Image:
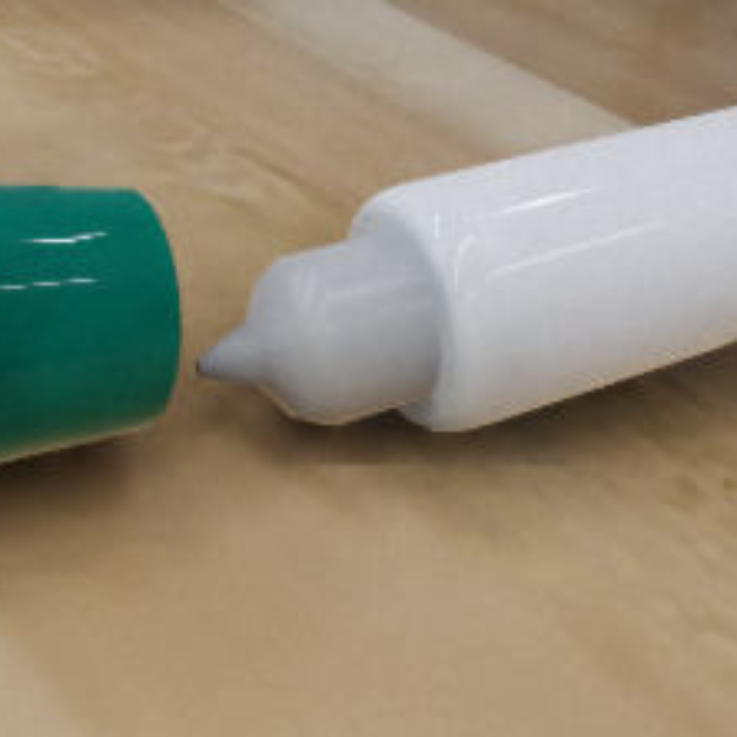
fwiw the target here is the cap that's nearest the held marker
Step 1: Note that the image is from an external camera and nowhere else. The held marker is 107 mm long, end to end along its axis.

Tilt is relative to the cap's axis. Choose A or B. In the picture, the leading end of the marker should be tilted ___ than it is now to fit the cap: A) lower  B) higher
B
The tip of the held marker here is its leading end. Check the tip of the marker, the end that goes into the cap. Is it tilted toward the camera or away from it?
Away from it
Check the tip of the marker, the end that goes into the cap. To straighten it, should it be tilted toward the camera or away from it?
Toward the camera
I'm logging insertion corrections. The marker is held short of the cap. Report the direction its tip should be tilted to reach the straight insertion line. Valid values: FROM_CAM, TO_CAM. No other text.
TO_CAM
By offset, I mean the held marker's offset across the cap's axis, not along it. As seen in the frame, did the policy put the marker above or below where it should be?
Below
